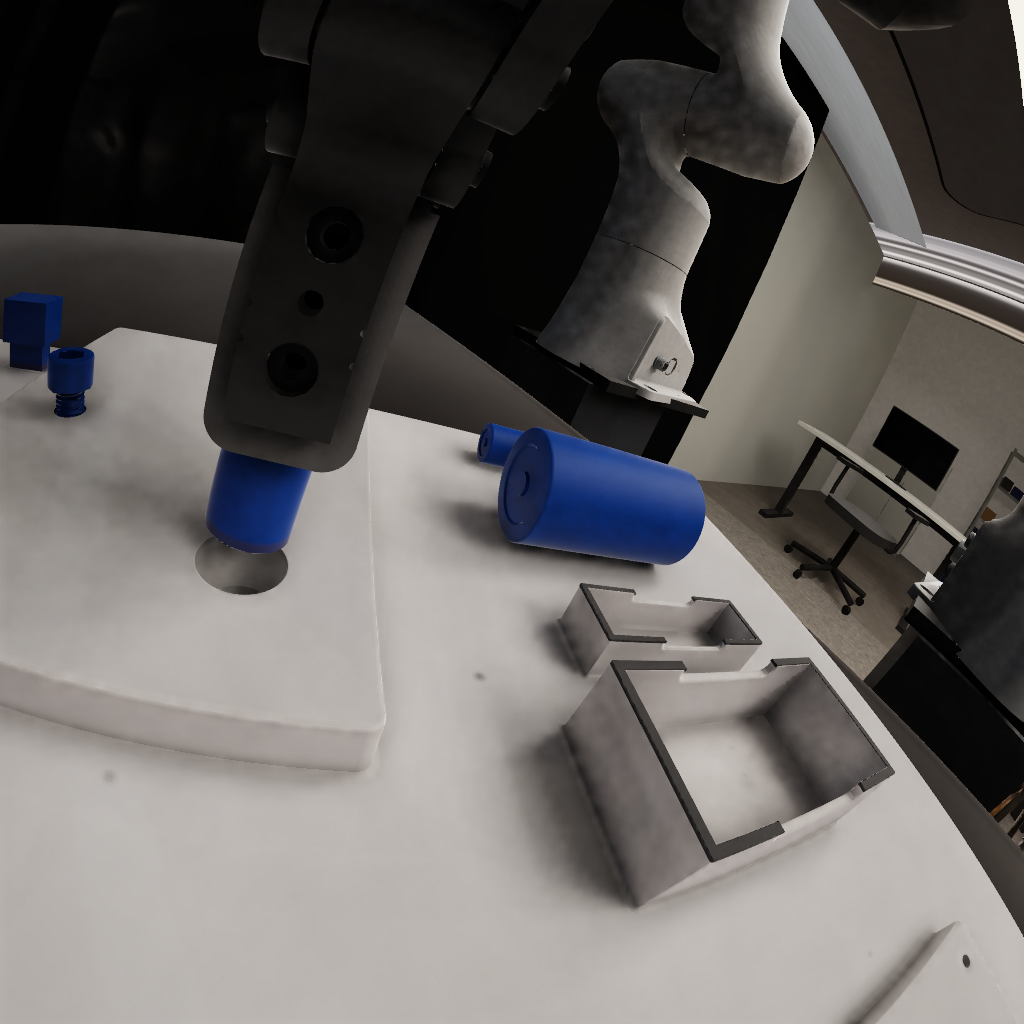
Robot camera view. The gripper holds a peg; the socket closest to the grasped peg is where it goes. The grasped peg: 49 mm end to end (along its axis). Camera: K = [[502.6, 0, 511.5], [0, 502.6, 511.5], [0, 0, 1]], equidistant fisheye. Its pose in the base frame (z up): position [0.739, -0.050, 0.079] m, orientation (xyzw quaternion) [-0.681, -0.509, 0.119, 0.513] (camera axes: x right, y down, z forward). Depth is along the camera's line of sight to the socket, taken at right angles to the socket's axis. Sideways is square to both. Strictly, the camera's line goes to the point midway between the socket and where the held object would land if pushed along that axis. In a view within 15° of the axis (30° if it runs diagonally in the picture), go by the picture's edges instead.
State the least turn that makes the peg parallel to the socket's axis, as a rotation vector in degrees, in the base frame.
[9, 2, 0]

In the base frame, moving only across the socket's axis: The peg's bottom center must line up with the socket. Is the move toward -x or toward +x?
+x

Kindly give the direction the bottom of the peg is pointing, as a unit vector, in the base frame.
[0.04, -0.15, -0.99]

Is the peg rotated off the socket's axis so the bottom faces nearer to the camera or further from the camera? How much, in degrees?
nearer, 3 deg

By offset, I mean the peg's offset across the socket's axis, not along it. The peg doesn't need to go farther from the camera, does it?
No, it doesn't.

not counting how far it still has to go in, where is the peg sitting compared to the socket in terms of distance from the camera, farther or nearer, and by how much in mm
farther, 5 mm

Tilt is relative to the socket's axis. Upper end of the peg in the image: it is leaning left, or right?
right

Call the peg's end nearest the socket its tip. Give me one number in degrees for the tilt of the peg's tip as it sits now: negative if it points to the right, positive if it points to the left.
+8°

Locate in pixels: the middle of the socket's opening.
x=241, y=560

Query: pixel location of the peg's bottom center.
x=246, y=527

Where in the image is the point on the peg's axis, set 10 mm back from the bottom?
x=260, y=479

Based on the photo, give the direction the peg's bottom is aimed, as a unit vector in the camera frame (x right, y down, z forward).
[-0.46, 0.83, 0.32]

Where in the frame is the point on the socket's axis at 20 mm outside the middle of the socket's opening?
x=251, y=459

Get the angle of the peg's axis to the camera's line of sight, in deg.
58 deg

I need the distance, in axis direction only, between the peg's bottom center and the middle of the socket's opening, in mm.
3 mm

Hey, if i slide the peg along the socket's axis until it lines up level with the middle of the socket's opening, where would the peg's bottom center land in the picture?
x=245, y=542
